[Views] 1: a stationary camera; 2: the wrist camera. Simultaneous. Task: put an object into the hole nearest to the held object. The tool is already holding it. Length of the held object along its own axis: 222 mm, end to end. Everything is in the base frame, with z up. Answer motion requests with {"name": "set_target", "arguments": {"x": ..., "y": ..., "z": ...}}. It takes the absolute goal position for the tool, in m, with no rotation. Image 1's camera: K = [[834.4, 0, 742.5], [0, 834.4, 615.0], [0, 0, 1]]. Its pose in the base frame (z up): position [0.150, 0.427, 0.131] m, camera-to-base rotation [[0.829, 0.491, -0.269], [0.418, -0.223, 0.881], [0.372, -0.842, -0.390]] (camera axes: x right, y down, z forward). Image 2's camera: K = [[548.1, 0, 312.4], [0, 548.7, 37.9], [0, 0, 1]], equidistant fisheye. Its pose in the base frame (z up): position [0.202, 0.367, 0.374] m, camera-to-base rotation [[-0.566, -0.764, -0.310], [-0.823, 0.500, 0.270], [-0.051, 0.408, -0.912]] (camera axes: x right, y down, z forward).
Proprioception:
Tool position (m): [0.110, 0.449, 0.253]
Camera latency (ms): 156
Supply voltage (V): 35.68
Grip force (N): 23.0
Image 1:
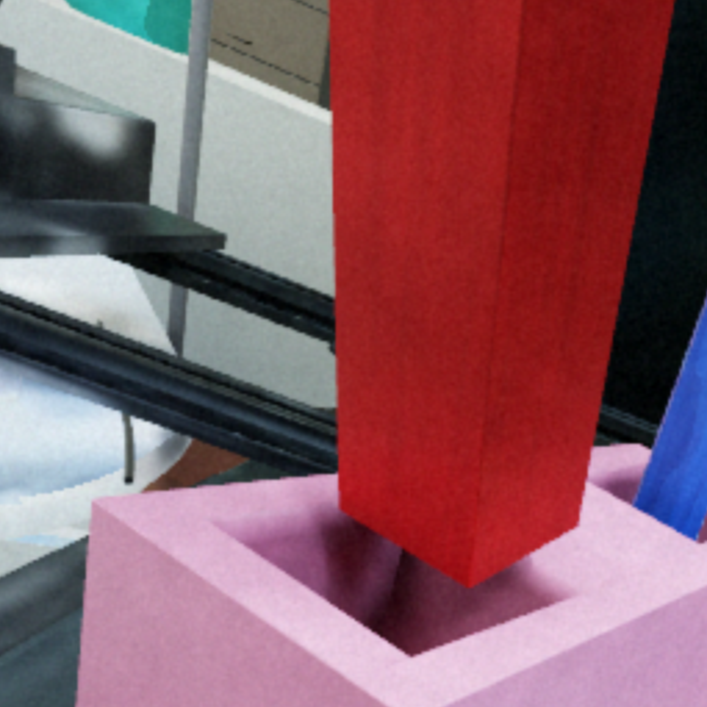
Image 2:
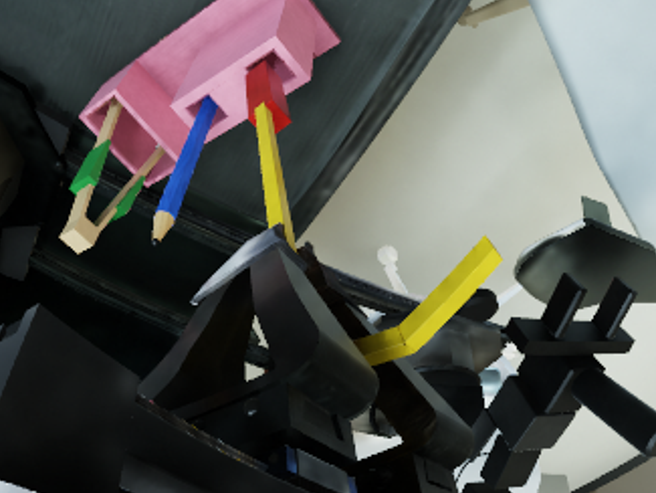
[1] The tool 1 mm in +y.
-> {"name": "set_target", "arguments": {"x": 0.110, "y": 0.450, "z": 0.253}}

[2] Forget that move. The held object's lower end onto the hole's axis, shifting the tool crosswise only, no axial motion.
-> {"name": "set_target", "arguments": {"x": 0.108, "y": 0.446, "z": 0.253}}
